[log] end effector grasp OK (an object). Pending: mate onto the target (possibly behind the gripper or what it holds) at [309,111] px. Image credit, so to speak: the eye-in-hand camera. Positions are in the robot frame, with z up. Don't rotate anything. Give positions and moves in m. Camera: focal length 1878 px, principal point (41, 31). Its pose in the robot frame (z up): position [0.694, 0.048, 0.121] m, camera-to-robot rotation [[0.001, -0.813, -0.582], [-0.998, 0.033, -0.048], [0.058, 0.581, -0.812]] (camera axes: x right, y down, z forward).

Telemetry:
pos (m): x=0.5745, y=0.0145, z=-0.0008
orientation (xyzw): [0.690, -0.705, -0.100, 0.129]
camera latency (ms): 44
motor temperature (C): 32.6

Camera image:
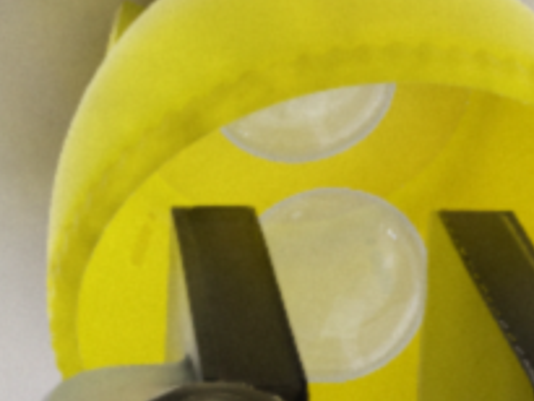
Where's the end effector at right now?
x=0.5745, y=0.0145, z=-0.0008

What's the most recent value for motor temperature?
32.6 C

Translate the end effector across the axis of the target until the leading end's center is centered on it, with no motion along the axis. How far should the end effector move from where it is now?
x=0.0010, y=-0.0027, z=0.0000

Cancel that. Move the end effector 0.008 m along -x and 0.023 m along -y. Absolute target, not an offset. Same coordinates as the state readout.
x=0.5665, y=-0.0085, z=-0.0008
